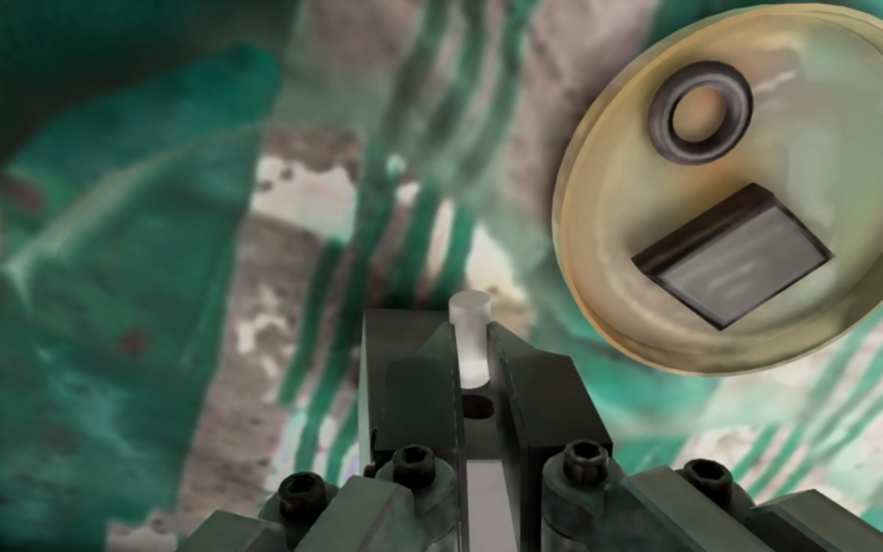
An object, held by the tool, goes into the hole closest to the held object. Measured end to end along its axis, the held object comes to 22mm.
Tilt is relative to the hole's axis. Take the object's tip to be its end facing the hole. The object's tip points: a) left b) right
b
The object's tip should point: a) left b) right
a
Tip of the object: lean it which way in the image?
Left
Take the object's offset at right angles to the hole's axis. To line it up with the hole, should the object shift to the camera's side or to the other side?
the other side
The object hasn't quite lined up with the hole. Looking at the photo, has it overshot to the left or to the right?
It has overshot to the left.
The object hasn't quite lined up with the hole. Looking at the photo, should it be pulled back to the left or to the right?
It should be pulled back to the right.
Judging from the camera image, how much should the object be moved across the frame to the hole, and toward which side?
1.8 mm toward the right
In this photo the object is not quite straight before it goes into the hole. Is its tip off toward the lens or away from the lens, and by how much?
Away from the lens, 3°
